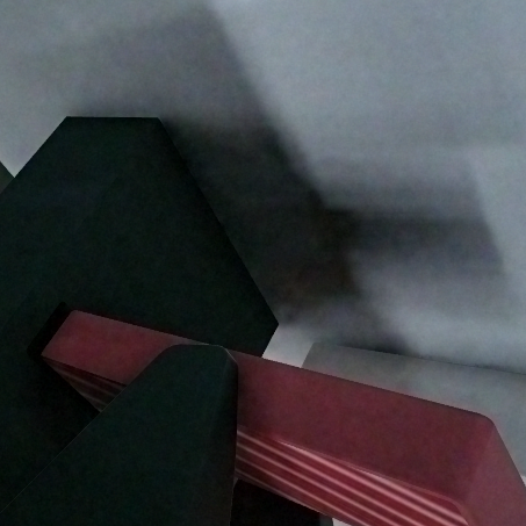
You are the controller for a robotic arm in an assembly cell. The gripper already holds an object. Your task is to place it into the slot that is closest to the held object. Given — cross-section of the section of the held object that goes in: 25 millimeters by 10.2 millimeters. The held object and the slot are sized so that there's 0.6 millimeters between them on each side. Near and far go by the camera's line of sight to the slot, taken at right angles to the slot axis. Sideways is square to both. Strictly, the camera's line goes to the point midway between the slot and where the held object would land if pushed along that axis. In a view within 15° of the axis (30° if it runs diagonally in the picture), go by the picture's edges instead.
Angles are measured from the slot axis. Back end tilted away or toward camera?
toward
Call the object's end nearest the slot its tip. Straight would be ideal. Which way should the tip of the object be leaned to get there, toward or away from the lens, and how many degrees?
Toward the lens, 6°
